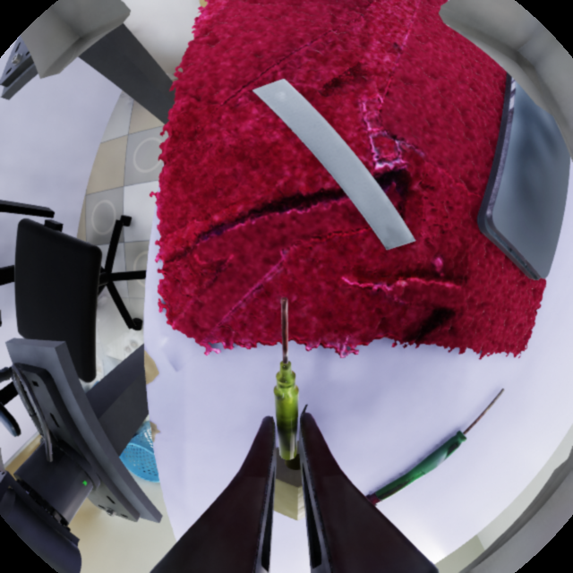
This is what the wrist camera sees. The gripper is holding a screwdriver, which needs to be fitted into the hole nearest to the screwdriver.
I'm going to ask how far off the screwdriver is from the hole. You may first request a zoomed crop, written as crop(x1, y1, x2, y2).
crop(240, 390, 360, 510)
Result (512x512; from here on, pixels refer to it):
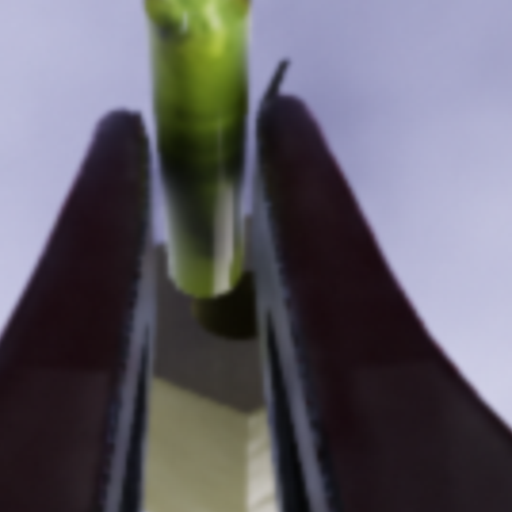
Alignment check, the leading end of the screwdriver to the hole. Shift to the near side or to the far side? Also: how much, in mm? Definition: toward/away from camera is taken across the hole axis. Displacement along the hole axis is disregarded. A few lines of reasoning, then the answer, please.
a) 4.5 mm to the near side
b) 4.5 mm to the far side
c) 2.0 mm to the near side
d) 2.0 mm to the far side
Leading end at [205, 269], hole at [241, 305]
Gap along the axis ≈ 12.7 mm
Pushed straight in, it lands at [208, 333]
Its miss has a component of 27.7 px to the near side
Scale that way ≈ 6.12 px/mm
Offset = 27.7 / 6.12 = 4.5 mm
Answer: b
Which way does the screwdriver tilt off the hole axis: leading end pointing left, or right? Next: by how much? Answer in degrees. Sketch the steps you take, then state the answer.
Leading end at [205, 269]
30 mm back along its center line: [201, 120]
If it were straight, that would be at [199, 73]
The difference has a component of 2.0 px right
At about 10.7 px/mm, that's 2.0 / 10.7 = 0.2 mm
Its rear end leans asin(0.2 / 30) = 0° that way
Answer: 0°
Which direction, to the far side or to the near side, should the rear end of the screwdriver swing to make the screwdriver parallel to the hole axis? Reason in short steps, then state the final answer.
Leading end at [205, 269]
30 mm back along its center line: [201, 120]
If it were straight, that would be at [199, 73]
The difference has a component of 41.2 px to the near side
At about 6.68 px/mm, that's 41.2 / 6.68 = 6.2 mm
Its rear end leans asin(6.2 / 30) = 12° that way, so its leading end points to the far side
Answer: Far side
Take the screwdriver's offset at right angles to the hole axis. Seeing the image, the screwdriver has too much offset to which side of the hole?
The left
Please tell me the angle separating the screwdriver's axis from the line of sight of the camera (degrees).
28
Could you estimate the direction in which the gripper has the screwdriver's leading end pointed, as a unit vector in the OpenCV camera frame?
[0.02, 0.92, 0.40]
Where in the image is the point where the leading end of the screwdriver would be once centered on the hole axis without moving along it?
[241, 240]
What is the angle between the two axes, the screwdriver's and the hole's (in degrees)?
12
